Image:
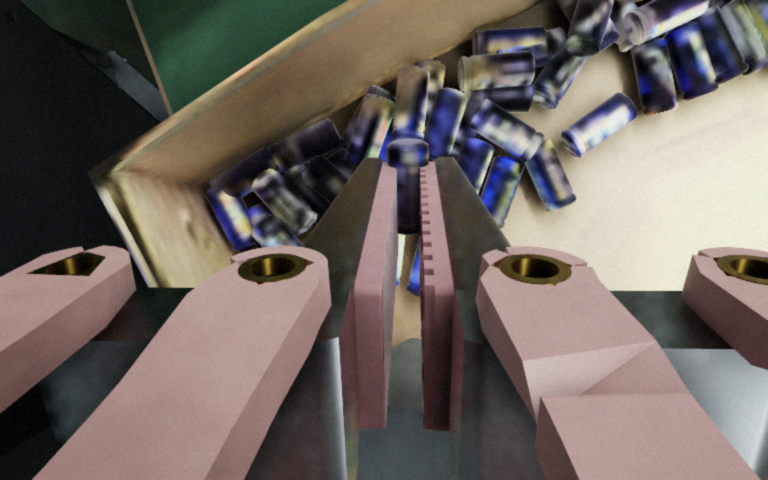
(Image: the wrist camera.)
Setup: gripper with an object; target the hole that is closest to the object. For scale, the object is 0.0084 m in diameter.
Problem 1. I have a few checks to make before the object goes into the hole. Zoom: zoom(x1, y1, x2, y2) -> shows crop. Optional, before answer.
zoom(200, 0, 640, 440)
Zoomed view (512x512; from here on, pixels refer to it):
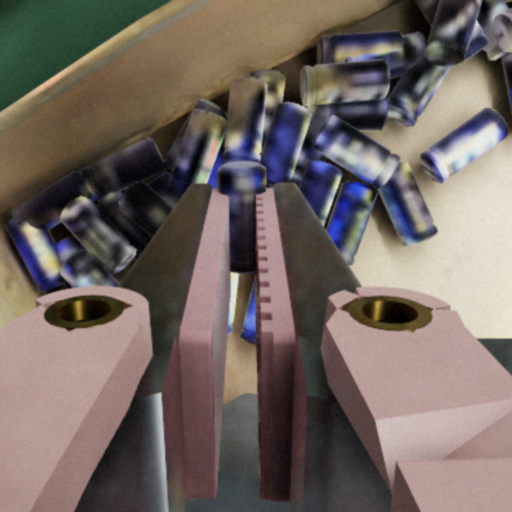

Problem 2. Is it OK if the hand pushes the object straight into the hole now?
Not yet. Tilt the object's tail end 19° away from the camera, pivoting on its leading end. Move the object 7 mm right and 5 mm toward the camera. Then slide it straight in.
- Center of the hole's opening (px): x=287, y=451
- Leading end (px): x=243, y=266
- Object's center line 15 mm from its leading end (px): x=241, y=184
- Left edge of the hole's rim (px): x=252, y=451
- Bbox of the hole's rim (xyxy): [253, 440, 322, 464]
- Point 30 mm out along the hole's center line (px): x=285, y=280
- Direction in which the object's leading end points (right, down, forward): [0.04, 0.92, 0.38]
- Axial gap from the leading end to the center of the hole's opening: 32 mm
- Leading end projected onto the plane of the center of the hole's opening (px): x=246, y=442
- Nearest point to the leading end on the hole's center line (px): x=285, y=267
